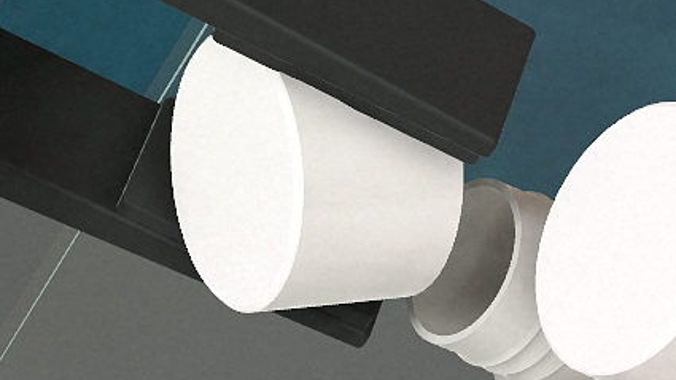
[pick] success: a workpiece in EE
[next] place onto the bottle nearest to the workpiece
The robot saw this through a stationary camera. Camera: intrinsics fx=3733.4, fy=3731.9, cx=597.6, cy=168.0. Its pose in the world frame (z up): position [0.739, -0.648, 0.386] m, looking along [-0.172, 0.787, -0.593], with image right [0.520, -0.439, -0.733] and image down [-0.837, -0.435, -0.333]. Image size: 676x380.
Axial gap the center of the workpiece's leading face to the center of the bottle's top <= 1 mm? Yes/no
no
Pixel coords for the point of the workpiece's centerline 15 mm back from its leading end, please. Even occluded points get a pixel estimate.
(303, 165)
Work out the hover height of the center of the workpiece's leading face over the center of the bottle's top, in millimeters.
18.5
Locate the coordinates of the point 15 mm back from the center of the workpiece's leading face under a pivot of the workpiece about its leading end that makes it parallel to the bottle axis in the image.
(314, 123)
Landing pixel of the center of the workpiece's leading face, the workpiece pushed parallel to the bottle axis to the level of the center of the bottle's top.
(490, 200)
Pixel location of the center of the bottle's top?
(462, 260)
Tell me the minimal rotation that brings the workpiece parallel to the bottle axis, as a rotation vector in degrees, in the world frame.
[-4, 24, 0]
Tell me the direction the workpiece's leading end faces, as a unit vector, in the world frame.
[0.41, 0.08, -0.91]
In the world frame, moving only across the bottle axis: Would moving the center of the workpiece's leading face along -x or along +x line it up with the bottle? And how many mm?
9.7 mm -x
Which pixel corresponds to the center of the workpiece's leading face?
(395, 158)
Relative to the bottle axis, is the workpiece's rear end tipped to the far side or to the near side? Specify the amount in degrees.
1.7° to the far side
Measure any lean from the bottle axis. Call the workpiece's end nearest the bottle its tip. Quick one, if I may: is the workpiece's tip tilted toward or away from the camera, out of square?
Toward
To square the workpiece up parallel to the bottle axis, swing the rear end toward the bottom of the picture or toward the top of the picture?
up
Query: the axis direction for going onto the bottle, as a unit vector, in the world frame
[0.00, 0.00, -1.00]
